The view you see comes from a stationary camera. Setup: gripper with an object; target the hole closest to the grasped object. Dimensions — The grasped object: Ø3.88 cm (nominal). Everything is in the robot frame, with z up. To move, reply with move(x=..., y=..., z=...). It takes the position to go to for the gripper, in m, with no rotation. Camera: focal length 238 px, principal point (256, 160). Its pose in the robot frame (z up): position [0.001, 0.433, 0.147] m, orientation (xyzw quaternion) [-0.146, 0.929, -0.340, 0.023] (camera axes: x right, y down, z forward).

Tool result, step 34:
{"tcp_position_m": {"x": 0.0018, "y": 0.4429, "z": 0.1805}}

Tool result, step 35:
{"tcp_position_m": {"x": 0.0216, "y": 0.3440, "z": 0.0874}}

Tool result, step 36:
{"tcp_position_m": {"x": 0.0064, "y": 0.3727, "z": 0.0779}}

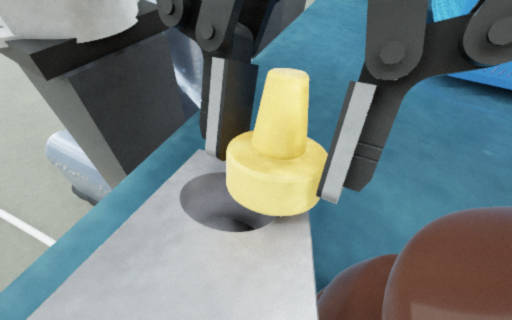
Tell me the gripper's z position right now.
0.0779 m
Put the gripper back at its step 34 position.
move(x=0.0018, y=0.4429, z=0.1805)
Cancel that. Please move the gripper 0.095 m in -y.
move(x=0.0064, y=0.2777, z=0.0779)
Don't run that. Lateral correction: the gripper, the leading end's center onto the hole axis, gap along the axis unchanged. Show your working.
Now at {"x": 0.0064, "y": 0.3727, "z": 0.0779}
Move by {"x": 0.0150, "y": 0.0073, "z": 0.0035}
x: 0.0064 + 0.0150 = 0.0214
y: 0.3727 + 0.0073 = 0.3800
z: 0.0779 + 0.0035 = 0.0814
So: move(x=0.0214, y=0.3800, z=0.0814)
